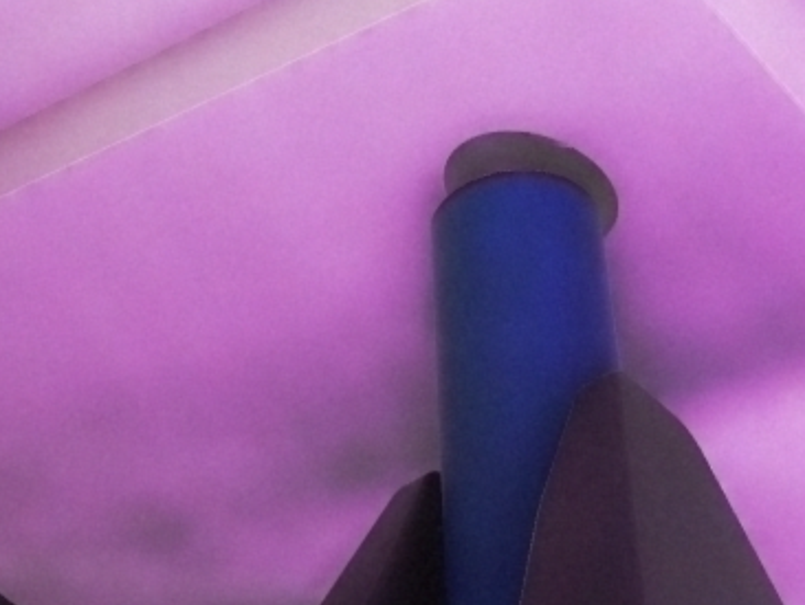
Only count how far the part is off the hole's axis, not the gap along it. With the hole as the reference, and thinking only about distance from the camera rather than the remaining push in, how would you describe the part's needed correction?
Further from the camera
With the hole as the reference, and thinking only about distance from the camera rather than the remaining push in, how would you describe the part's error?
Closer to the camera than the target
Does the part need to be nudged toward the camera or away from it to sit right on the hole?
Away from it
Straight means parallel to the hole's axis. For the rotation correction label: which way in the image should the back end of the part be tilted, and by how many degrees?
Left, 17°
